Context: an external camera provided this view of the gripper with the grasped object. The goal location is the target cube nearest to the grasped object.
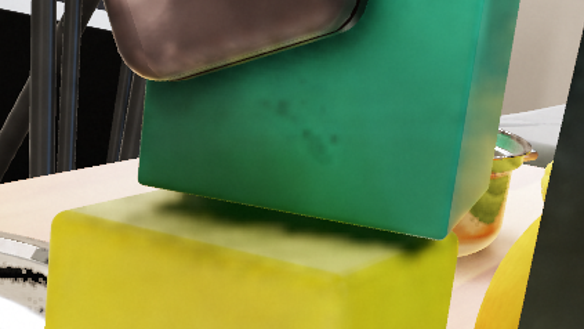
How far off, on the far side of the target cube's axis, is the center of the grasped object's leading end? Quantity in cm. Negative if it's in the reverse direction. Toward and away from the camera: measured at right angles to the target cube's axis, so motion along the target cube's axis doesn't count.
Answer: 0.89

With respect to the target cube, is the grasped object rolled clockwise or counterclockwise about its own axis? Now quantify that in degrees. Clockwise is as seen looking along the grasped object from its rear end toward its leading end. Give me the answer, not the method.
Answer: 11° counterclockwise

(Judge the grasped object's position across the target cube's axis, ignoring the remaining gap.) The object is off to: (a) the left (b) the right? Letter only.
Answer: b

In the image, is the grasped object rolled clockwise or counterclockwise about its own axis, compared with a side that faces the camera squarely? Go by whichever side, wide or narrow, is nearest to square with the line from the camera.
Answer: clockwise

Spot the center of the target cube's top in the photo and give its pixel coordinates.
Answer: (268, 217)

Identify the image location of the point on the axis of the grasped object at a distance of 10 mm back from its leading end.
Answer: (339, 88)

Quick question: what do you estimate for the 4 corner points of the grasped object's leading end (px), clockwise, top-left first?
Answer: (134, 185), (232, 146), (488, 192), (444, 243)

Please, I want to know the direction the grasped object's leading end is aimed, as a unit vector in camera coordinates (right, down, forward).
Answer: [-0.14, 0.95, 0.30]

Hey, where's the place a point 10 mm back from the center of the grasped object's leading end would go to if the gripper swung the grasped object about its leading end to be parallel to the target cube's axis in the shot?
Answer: (339, 88)

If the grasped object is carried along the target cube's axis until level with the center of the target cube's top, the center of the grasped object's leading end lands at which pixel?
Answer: (323, 206)
